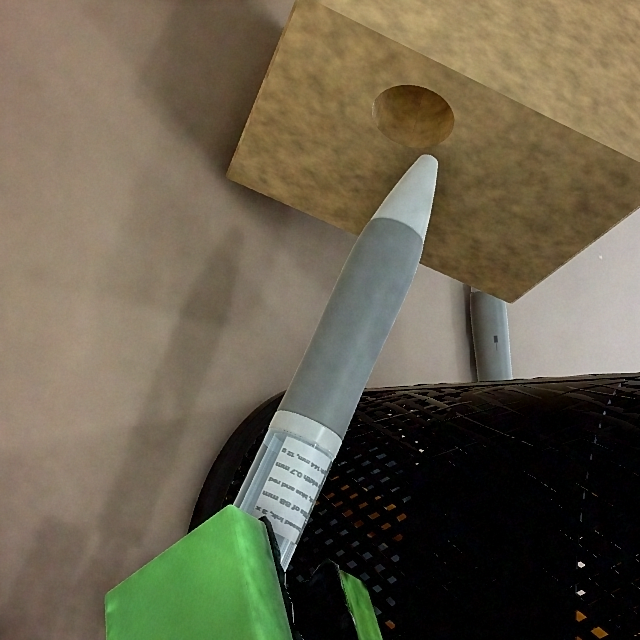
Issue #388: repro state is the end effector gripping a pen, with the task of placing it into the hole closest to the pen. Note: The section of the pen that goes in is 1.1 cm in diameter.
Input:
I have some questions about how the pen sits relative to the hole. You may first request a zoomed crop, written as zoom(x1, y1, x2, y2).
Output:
zoom(250, 30, 560, 340)
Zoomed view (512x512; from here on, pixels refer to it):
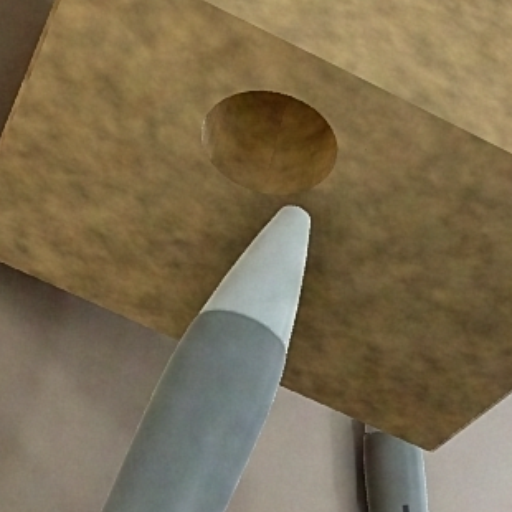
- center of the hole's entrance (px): (268, 144)
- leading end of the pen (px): (295, 215)
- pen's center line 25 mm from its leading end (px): (204, 417)
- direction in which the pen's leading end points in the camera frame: [0.40, -0.85, 0.34]
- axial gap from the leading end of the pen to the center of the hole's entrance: 0.005 m
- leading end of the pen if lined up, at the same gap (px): (258, 181)
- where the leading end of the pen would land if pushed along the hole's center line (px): (305, 178)
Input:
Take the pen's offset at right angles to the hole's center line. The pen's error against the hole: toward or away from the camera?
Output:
Away
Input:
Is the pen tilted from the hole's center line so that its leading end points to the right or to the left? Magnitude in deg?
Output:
right, 8°
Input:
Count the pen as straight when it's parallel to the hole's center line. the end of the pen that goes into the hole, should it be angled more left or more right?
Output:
left
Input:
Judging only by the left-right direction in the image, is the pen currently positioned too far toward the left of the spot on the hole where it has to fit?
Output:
No
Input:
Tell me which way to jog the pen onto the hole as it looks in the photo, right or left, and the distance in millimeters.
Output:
Left, 5 millimeters
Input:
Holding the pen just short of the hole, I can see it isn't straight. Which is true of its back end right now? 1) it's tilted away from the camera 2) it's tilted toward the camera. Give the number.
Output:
1
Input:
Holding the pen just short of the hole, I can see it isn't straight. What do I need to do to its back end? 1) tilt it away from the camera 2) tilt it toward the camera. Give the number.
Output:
2
